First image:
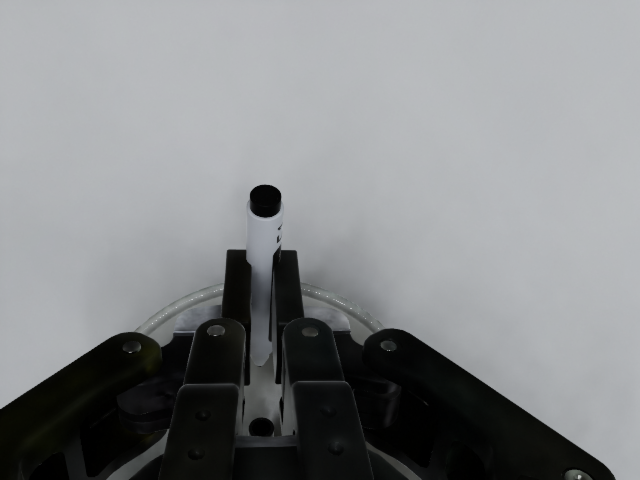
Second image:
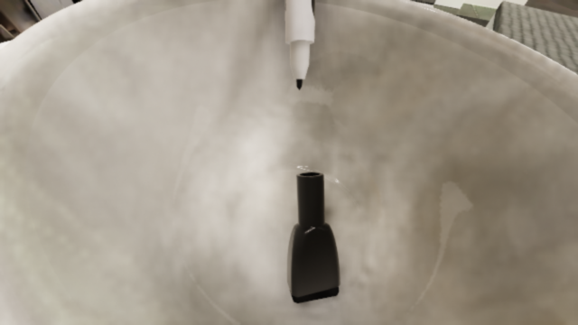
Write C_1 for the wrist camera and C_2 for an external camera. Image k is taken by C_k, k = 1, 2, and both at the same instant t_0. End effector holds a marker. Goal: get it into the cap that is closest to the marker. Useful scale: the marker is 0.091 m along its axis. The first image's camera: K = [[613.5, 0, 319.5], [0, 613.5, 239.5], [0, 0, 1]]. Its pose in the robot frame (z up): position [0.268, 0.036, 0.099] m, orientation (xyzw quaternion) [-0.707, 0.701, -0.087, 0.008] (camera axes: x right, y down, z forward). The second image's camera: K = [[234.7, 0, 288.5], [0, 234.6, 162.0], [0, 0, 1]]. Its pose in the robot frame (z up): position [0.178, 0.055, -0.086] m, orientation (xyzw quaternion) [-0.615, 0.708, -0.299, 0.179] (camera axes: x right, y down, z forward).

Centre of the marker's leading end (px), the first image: (259, 366)
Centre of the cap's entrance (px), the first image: (261, 427)
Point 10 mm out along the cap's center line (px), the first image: (262, 412)
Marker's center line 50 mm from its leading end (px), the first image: (262, 288)
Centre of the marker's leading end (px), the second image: (299, 90)
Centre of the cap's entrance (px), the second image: (309, 174)
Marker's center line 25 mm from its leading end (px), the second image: (300, 13)
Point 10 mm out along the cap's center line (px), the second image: (308, 146)
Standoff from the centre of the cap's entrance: 31 mm
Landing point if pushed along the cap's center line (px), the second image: (302, 172)
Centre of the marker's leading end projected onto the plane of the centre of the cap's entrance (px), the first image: (257, 417)
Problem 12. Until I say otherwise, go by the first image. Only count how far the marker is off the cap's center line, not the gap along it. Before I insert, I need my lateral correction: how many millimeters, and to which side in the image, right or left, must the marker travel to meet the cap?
2 mm, right
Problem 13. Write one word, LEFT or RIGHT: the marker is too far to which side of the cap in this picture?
LEFT
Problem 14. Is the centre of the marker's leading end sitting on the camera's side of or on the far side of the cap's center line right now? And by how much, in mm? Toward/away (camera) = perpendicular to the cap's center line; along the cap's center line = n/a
Far side, 5 mm
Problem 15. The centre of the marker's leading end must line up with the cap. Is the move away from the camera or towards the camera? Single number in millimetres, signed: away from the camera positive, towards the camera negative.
-5
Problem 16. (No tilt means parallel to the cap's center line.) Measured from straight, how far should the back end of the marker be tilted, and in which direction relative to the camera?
12°, away from the camera
